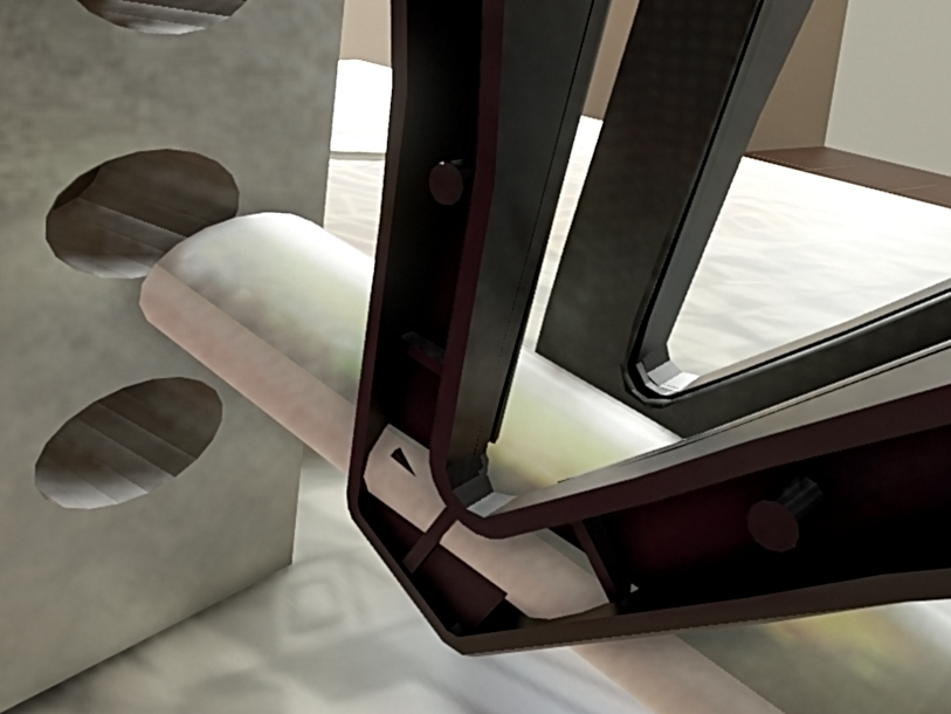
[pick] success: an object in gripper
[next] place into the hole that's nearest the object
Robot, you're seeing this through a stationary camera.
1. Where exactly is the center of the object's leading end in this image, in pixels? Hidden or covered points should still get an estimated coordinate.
(233, 268)

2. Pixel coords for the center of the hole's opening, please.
(150, 213)

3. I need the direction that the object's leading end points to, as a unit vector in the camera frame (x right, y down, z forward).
[-0.68, -0.36, 0.63]

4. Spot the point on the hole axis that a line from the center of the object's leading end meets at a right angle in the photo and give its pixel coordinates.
(237, 244)

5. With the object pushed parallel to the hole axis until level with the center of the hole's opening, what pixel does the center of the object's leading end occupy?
(146, 235)

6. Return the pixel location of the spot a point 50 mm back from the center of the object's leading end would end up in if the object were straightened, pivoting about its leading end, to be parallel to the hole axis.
(729, 456)

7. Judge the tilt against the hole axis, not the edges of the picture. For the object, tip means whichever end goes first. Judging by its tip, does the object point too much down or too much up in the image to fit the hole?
up

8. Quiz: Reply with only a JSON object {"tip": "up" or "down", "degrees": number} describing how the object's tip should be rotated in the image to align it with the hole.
{"tip": "down", "degrees": 10}
